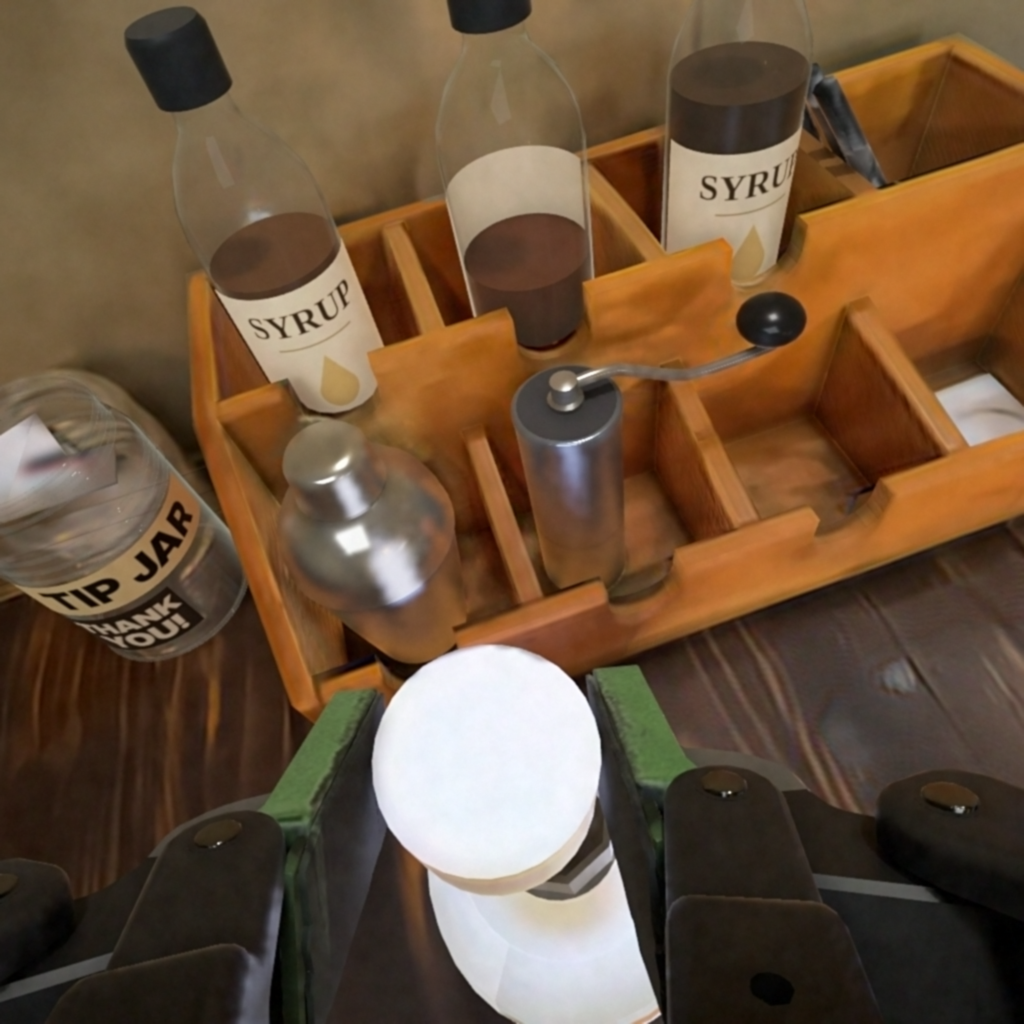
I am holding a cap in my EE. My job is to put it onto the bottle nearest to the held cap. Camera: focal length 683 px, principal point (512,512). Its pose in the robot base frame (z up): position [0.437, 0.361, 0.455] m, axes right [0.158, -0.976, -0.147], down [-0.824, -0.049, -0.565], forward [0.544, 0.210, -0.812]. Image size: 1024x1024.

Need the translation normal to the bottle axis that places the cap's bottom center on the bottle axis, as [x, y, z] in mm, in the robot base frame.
[2.5, -5.0, 0.0]

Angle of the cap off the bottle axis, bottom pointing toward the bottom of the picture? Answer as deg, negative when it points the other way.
1

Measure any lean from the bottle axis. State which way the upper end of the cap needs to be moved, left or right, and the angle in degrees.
Left, 5 degrees

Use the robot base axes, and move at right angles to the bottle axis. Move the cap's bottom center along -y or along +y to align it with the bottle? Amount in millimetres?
5 mm -y

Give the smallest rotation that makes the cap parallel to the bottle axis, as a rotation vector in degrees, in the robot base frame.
[-5, -1, 0]

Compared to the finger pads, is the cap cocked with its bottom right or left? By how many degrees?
1° right

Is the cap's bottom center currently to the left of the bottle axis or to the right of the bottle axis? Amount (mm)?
5 mm left

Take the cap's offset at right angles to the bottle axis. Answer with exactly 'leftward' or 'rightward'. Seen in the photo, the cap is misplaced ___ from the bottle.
leftward

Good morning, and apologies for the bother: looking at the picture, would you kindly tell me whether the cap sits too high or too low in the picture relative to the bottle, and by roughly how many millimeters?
Too low, by 2 mm

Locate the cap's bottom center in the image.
(496,783)

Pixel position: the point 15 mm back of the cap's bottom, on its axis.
(487,757)

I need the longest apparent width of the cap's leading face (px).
209

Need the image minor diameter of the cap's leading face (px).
196

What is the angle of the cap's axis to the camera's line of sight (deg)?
15

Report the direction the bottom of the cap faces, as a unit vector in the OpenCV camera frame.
[0.06, 0.58, 0.81]

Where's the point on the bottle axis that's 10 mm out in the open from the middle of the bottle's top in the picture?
(541,799)

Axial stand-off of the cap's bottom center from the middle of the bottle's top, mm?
Hard to tell when looking along the axis: probably 24 to 40 mm. A side view would help.

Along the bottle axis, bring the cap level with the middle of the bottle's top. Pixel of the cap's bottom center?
(521,820)
